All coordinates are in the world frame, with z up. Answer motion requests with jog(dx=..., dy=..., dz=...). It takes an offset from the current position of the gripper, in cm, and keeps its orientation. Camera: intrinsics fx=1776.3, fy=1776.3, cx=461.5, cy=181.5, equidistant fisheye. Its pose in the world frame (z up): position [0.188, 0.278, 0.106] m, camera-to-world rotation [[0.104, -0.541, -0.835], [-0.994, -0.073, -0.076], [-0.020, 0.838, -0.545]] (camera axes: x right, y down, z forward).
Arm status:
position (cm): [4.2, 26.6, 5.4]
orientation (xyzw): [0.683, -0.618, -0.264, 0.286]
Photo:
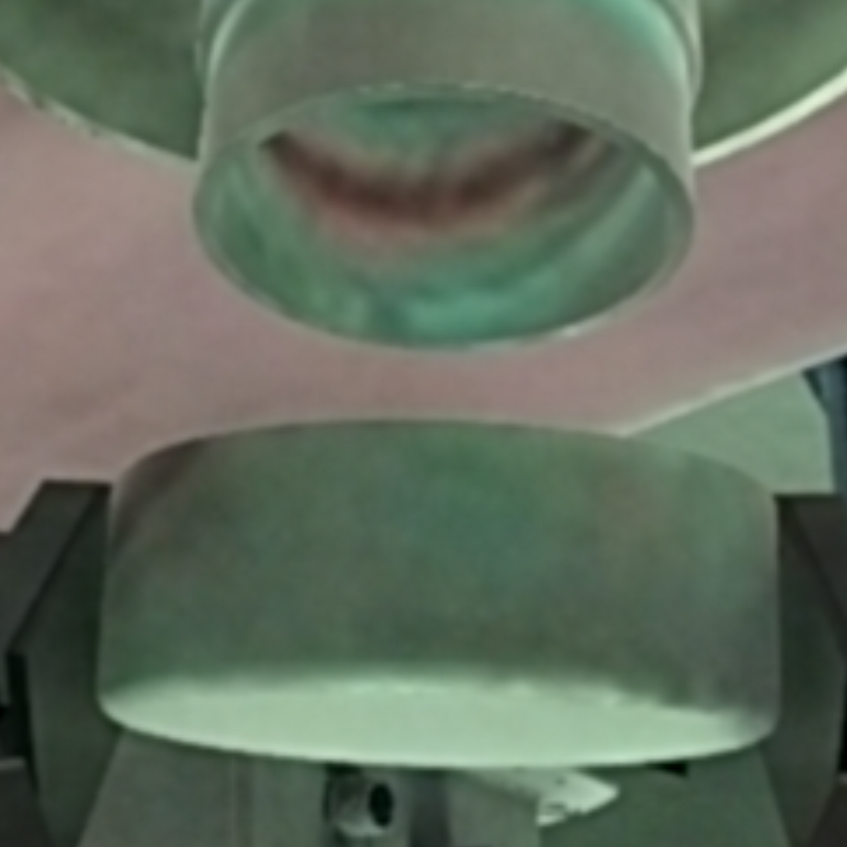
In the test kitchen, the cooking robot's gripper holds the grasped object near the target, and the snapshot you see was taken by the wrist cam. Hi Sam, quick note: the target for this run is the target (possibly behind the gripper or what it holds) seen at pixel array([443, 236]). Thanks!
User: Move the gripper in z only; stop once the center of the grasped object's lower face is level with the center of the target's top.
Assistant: jog(dx=0.0, dy=0.0, dz=-2.6)
